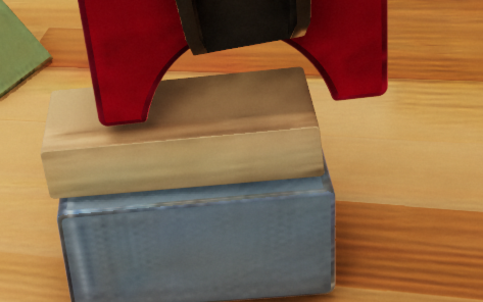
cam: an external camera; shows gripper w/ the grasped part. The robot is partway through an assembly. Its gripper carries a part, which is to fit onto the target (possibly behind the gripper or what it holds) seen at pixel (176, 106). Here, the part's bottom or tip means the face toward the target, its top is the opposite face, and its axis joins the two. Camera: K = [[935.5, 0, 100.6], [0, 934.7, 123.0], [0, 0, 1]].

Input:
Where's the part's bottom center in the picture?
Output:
(236, 84)
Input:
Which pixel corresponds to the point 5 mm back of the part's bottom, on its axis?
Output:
(234, 63)
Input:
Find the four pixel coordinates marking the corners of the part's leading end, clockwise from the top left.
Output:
(105, 72), (360, 42), (389, 97), (99, 130)
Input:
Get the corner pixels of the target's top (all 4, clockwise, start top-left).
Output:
(49, 88), (304, 63), (321, 126), (38, 152)
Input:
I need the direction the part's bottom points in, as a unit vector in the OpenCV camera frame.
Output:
[0.15, 0.87, 0.46]
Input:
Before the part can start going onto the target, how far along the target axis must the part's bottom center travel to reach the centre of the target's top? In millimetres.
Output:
2 mm
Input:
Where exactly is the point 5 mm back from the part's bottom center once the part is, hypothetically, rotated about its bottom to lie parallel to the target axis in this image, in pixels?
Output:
(234, 64)
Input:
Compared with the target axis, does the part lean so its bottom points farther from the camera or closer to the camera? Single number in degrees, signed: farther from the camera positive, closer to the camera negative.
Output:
-6
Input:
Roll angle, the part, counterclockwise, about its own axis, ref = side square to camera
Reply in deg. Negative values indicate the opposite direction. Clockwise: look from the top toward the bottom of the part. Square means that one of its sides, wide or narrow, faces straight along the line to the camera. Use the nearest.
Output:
+2
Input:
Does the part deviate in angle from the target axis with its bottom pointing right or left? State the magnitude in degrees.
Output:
Right, 1°
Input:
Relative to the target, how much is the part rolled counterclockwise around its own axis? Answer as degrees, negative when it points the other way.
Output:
+1
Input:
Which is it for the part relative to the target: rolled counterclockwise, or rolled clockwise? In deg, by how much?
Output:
Counterclockwise, 1°
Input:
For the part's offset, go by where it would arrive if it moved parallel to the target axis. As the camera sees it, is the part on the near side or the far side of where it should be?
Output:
the far side
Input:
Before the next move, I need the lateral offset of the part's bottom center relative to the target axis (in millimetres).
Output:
14 mm
